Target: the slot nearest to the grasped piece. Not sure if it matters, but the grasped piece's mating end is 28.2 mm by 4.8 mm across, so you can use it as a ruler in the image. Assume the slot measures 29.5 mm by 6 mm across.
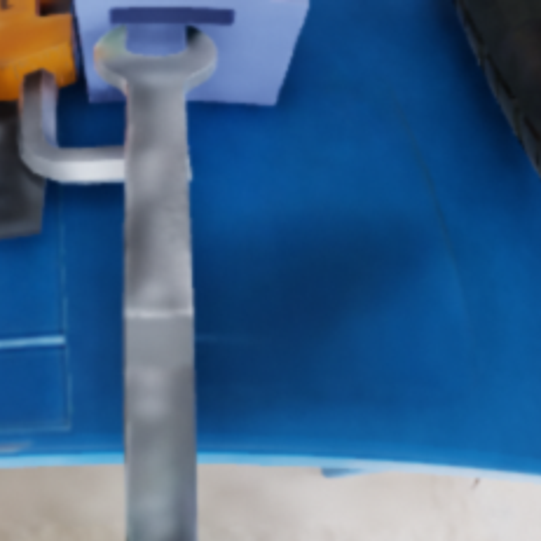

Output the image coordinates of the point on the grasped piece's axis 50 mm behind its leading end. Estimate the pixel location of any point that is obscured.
(156, 159)
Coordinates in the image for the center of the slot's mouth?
(171, 15)
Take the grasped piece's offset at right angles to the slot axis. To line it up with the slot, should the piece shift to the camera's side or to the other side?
the camera's side
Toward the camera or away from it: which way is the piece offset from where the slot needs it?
Away
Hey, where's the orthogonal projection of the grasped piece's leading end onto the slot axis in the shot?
(171, 15)
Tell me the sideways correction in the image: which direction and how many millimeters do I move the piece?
Right, 4.0 mm
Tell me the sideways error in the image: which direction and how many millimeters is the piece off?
Left, 4.0 mm
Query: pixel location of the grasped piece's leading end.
(155, 29)
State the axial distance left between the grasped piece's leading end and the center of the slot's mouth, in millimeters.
0.3 mm
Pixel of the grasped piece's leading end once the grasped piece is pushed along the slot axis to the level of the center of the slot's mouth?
(155, 28)
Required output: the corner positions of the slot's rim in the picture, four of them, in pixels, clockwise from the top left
(107, 8), (236, 9), (233, 25), (109, 24)
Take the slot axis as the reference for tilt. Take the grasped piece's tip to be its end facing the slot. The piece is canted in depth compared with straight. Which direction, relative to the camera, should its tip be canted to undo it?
Toward the camera
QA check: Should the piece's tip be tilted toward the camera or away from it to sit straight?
The tip should be tilted 7° toward the camera.
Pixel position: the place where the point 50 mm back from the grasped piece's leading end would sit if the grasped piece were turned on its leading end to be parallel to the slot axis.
(157, 177)
